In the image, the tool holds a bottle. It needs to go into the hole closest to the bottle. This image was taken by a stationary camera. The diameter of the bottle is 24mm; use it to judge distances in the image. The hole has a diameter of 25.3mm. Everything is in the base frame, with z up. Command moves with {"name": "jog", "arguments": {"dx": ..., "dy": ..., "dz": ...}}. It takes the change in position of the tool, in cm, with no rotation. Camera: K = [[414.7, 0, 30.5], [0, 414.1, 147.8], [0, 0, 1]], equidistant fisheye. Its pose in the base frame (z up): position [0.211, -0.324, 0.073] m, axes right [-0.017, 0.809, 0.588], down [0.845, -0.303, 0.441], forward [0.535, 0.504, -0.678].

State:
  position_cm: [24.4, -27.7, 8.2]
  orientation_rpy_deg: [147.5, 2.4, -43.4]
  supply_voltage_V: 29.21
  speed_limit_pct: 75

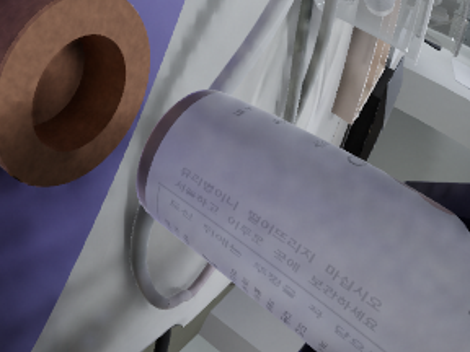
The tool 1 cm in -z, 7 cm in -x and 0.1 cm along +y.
{"name": "jog", "arguments": {"dx": -7.0, "dy": 0.1, "dz": -1.0}}
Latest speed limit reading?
75%
